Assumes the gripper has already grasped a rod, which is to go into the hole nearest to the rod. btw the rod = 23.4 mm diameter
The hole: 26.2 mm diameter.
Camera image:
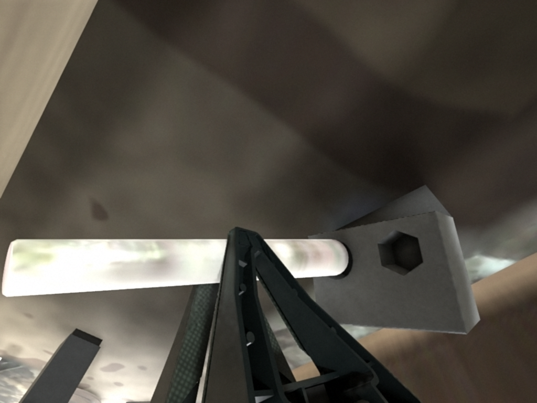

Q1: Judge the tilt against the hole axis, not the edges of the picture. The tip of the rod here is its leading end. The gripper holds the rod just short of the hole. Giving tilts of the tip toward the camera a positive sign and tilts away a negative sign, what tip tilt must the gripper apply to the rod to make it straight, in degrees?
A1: +4°
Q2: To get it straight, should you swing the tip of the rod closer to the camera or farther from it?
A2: closer
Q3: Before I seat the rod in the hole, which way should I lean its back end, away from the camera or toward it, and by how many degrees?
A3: Away from the camera, by 4 degrees.
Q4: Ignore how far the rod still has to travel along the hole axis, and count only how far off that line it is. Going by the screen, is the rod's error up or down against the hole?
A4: The error is up on the screen.
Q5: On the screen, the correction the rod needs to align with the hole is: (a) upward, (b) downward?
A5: (b) downward
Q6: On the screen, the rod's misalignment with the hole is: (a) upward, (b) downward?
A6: (a) upward
